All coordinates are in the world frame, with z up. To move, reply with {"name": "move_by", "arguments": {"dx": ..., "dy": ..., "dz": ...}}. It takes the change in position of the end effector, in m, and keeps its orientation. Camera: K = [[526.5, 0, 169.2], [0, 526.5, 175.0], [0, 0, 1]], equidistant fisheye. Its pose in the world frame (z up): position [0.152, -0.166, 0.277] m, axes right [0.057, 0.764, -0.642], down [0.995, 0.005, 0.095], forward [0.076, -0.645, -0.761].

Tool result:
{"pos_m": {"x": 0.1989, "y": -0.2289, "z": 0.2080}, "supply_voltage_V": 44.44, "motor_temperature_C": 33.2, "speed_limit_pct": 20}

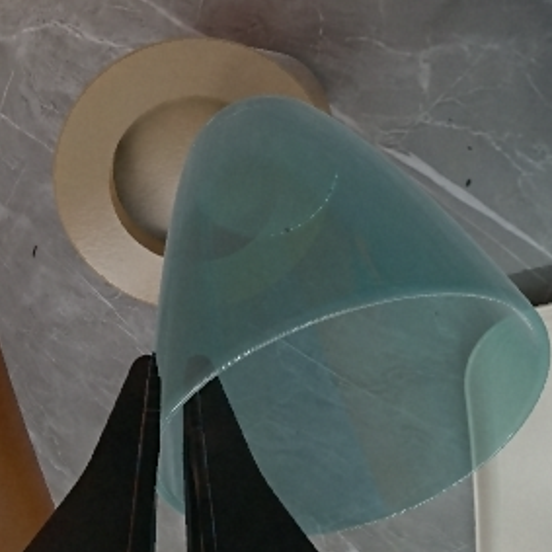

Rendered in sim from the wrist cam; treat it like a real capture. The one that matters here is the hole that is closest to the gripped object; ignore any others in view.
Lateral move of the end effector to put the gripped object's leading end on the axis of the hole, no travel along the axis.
{"name": "move_by", "arguments": {"dx": 0.0062, "dy": -0.0190, "dz": 0.0148}}
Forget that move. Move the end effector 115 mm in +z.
{"name": "move_by", "arguments": {"dx": 0.0000, "dy": 0.0000, "dz": 0.1150}}
